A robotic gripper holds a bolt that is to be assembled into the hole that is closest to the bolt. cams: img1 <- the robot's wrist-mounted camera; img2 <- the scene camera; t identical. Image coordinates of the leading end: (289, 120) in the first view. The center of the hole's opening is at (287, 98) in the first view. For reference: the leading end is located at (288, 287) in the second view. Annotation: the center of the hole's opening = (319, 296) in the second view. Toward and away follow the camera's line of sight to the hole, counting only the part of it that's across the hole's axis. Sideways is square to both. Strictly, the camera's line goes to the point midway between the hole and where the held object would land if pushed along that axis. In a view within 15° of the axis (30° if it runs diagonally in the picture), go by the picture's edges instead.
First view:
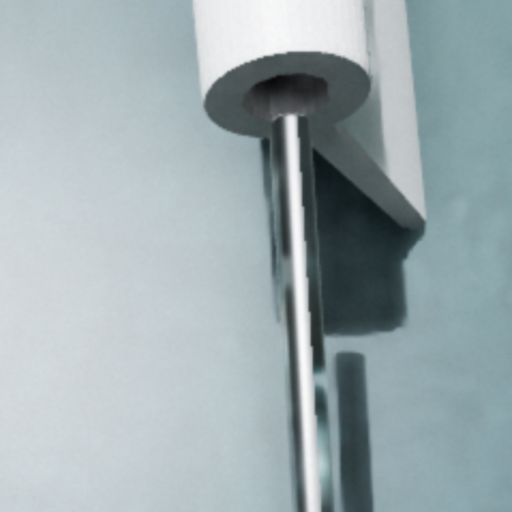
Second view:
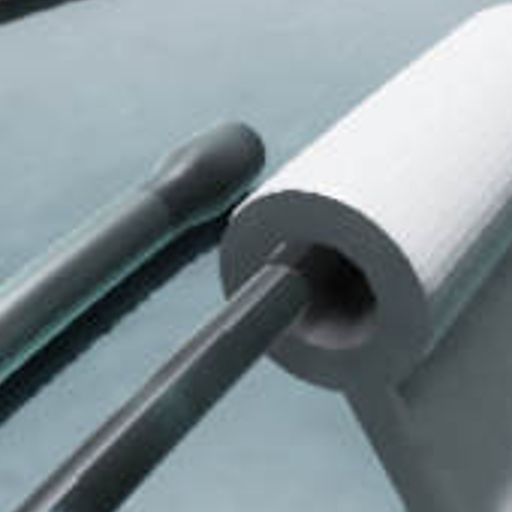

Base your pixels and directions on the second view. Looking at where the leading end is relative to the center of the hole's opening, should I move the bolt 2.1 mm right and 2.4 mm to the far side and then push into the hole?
Yes. It's already straight, so go ahead.
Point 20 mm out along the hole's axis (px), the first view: (304, 283)
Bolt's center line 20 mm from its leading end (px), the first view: (301, 311)
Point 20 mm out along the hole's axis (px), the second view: (172, 459)
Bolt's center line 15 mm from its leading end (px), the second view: (165, 408)
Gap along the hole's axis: 4.0 mm
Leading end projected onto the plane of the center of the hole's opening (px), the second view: (315, 259)
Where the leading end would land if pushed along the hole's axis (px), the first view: (285, 82)
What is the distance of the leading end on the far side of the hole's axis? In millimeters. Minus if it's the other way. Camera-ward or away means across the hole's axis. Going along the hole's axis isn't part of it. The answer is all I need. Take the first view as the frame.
-3.2
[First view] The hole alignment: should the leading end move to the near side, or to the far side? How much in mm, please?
Far side, 3.2 mm
